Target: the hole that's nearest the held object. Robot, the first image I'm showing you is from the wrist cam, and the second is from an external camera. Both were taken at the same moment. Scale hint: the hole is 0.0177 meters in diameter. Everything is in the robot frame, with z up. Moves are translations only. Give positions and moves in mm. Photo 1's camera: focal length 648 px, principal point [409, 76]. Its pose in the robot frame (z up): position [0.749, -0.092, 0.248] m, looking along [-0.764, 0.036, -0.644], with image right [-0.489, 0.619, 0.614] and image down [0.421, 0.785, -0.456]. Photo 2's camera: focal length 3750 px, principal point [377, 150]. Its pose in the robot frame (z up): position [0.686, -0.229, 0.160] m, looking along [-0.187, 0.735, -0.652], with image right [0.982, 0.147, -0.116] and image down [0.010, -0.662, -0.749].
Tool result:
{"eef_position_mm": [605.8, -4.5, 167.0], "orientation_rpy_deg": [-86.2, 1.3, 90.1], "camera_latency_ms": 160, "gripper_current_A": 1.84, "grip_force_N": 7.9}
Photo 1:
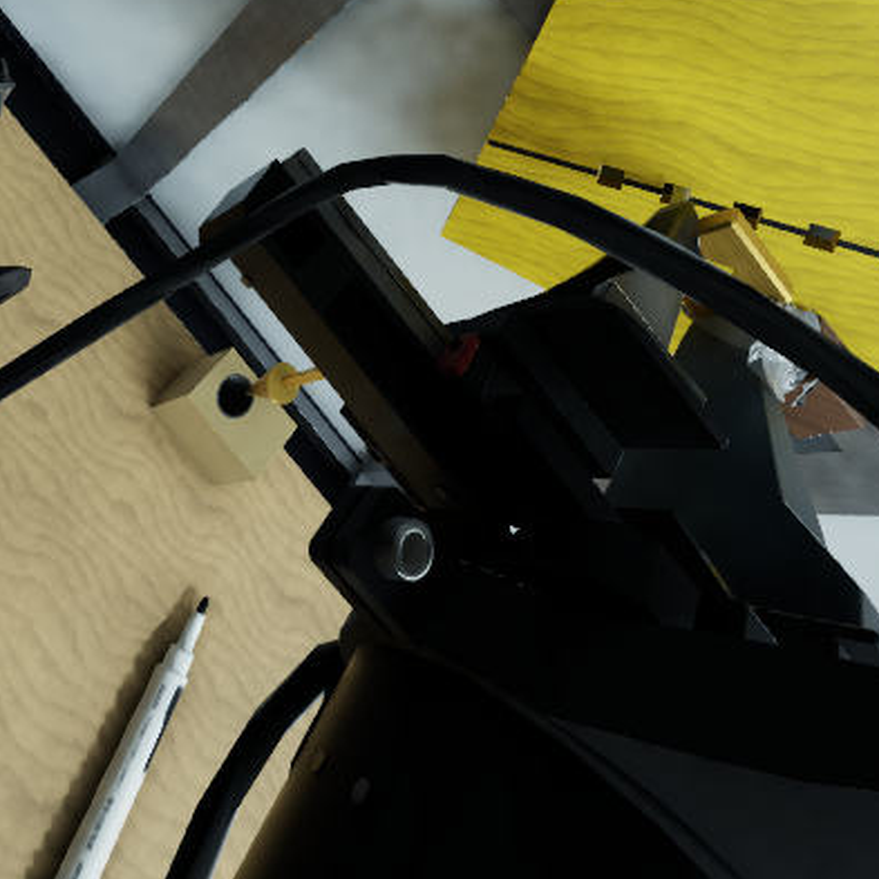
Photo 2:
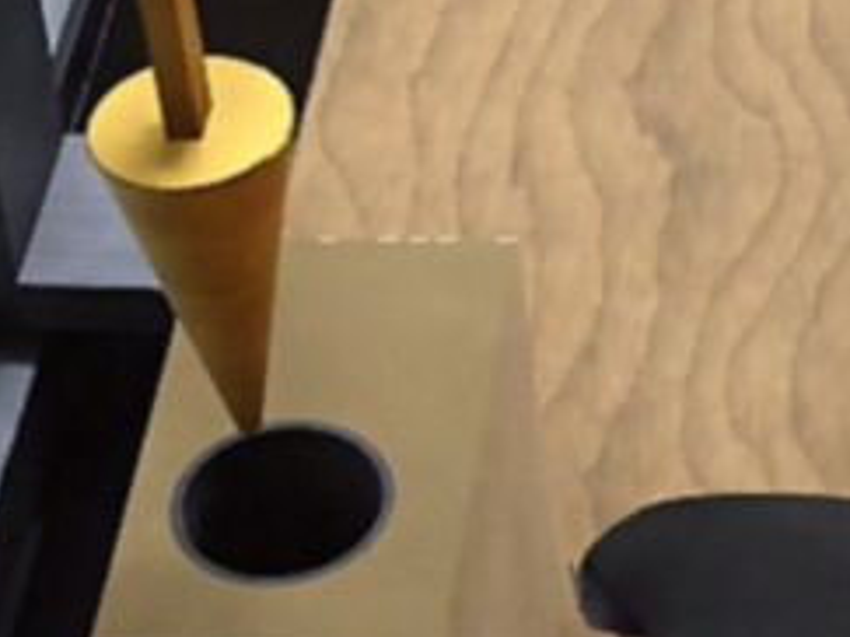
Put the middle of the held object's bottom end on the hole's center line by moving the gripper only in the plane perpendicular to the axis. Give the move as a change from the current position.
[1.9, -1.2, 0.0]
